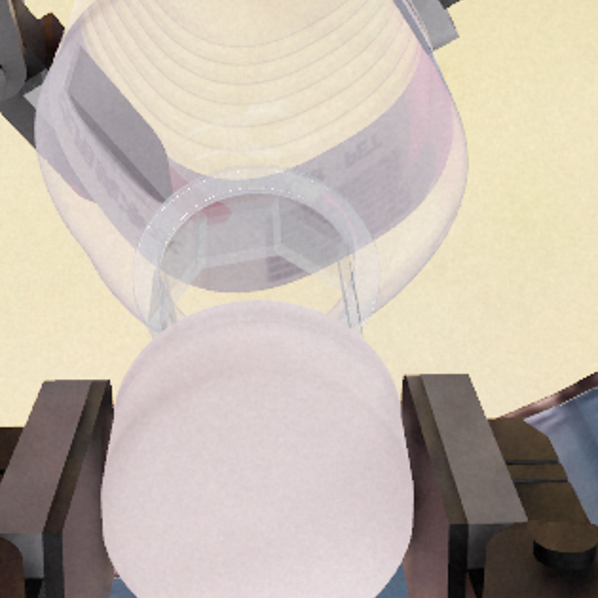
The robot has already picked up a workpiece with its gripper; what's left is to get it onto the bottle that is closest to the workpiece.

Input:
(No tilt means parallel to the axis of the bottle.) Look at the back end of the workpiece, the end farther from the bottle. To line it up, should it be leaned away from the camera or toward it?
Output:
Away
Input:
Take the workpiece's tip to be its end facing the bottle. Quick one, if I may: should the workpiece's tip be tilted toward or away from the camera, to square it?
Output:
Toward
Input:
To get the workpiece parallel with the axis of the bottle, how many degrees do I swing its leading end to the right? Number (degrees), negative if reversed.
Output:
0
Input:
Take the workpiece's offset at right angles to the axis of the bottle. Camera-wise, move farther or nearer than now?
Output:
Nearer
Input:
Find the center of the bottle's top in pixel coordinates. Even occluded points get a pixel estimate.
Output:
(258, 341)
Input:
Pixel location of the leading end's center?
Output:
(257, 429)
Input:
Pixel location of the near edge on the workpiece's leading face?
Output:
(256, 299)
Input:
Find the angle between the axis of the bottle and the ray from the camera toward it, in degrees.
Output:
31
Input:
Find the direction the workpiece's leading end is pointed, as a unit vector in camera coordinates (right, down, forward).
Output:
[-0.04, -0.36, 0.93]
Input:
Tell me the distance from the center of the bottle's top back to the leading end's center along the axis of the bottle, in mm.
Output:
16.3
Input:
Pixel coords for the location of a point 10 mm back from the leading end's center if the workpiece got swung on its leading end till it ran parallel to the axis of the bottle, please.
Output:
(258, 484)
